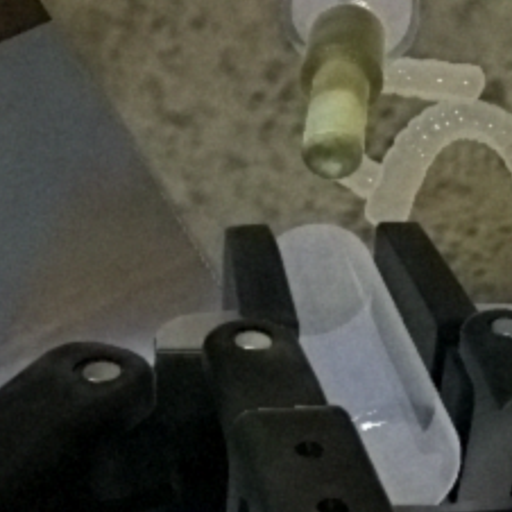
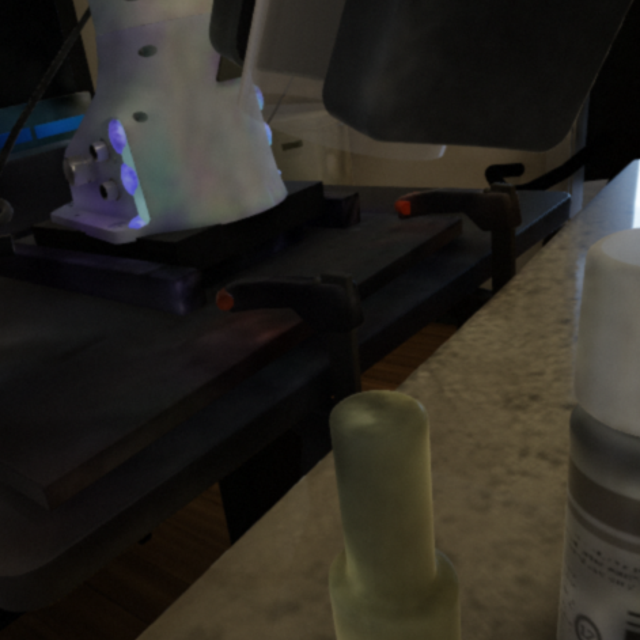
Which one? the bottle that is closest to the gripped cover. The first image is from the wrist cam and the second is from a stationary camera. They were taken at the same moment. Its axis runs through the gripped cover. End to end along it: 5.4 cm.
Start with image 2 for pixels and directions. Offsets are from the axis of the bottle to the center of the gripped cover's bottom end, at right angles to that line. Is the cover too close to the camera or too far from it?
Too close

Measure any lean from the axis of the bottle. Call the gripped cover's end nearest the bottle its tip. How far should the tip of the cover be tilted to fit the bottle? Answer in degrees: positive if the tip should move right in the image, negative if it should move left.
+21°

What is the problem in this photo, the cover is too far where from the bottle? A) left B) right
A

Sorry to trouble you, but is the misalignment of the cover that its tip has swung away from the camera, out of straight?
Yes

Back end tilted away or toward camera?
toward

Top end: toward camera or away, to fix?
away
